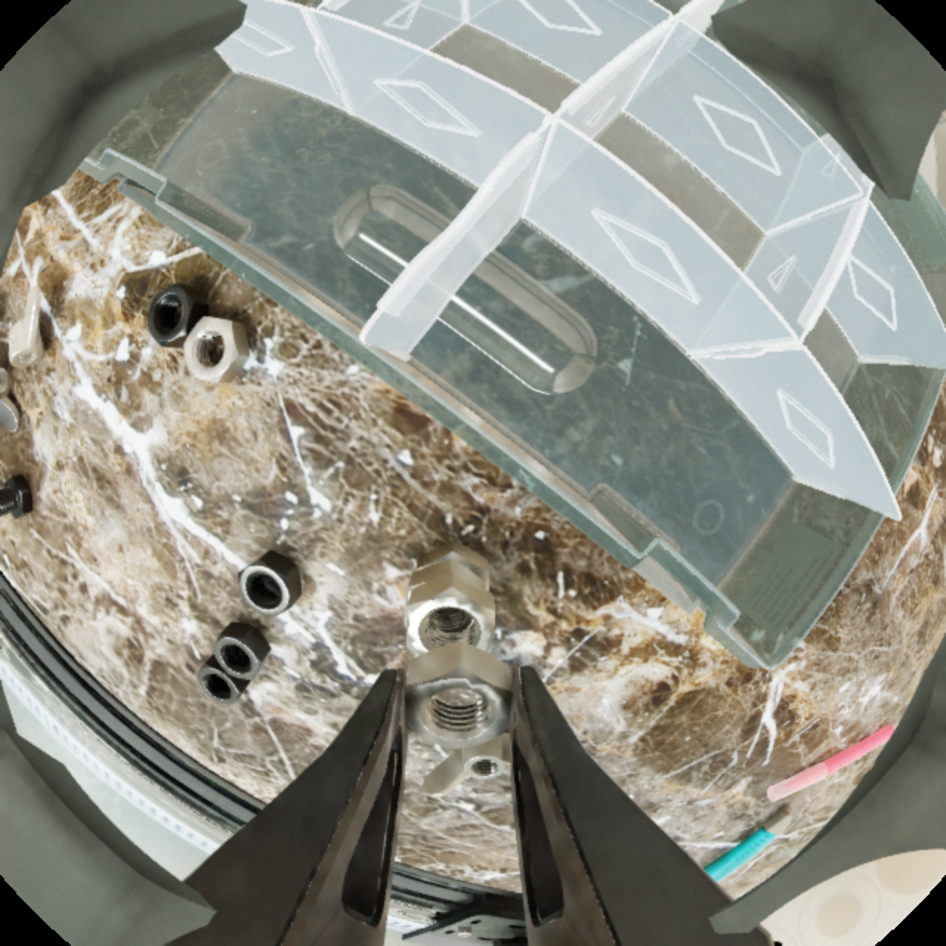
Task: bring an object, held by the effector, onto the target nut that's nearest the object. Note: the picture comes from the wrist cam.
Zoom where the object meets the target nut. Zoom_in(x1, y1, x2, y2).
zoom_in(380, 590, 580, 790)
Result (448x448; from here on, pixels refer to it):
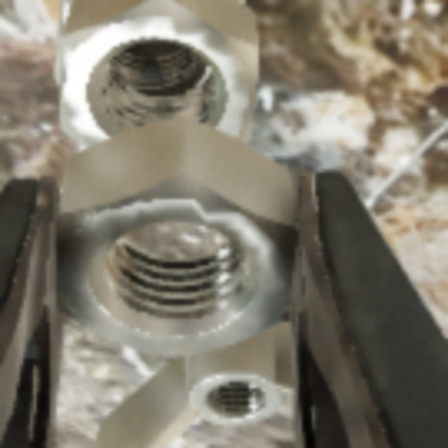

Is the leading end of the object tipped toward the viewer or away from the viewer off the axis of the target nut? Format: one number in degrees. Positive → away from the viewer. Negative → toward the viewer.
-0.7

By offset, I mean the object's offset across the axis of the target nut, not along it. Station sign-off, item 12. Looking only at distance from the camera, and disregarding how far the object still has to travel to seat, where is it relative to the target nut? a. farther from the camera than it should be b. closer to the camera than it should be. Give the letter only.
a

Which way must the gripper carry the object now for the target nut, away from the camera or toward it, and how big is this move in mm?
Toward the camera, 5.8 mm.
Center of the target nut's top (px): (156, 97)
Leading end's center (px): (175, 206)
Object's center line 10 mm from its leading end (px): (174, 266)
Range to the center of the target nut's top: 11.8 cm
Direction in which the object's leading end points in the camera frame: [-0.02, -0.20, 0.98]
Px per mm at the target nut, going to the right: 8.4
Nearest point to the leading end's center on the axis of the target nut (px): (151, 164)
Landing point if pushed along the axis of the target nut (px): (177, 137)
